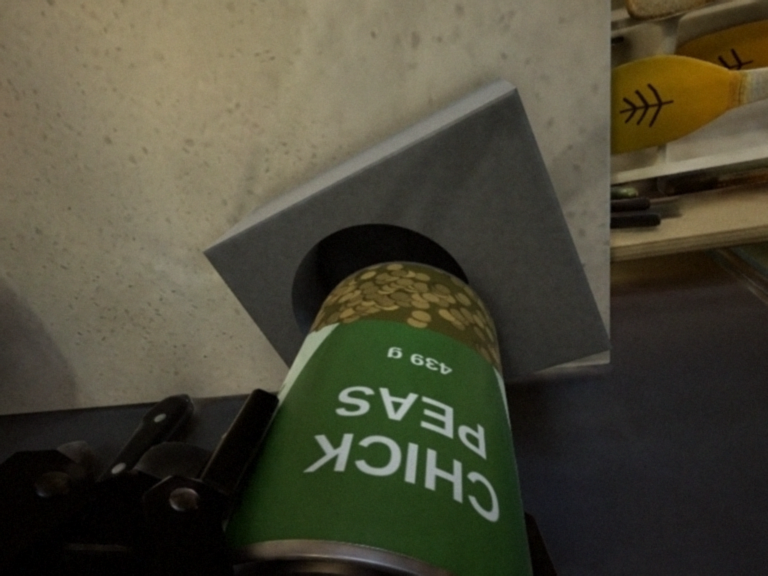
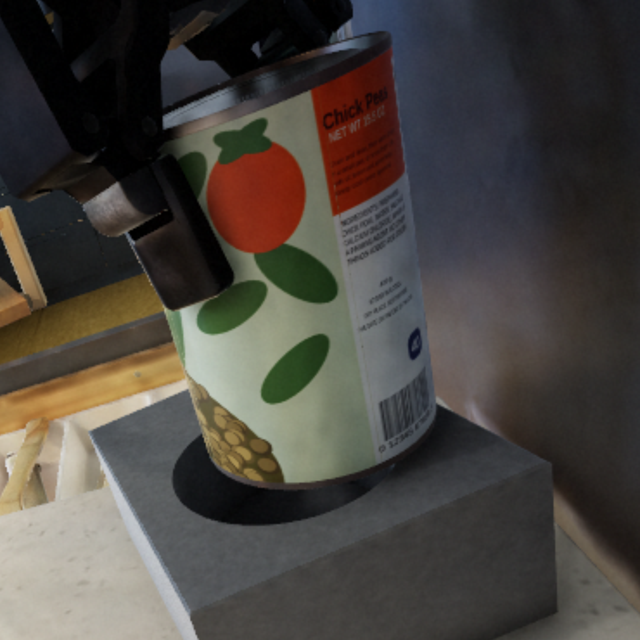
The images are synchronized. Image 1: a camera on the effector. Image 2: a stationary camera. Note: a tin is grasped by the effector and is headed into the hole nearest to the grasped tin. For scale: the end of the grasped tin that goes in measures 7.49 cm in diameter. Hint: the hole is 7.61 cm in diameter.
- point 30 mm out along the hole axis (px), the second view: (259, 379)
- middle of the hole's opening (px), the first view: (380, 310)
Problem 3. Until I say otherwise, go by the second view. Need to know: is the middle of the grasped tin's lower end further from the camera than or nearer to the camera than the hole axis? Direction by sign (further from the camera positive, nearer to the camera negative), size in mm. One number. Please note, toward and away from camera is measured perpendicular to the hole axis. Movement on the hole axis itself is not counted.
8.9
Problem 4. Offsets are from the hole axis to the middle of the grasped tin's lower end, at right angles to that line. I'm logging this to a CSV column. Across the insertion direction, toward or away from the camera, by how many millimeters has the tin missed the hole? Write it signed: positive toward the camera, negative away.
-8.9
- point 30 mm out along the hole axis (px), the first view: (368, 354)
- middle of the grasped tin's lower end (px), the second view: (315, 426)
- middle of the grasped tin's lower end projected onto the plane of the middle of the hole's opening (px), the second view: (316, 433)
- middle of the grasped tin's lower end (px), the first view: (404, 341)
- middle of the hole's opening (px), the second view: (279, 455)
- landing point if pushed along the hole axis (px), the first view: (405, 337)
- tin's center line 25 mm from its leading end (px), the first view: (398, 380)
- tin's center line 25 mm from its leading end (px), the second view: (301, 363)
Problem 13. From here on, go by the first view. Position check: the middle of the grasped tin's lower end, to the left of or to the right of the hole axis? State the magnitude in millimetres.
12.5 mm right
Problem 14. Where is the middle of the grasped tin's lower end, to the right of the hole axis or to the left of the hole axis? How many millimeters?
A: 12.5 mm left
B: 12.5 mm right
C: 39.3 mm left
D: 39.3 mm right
B
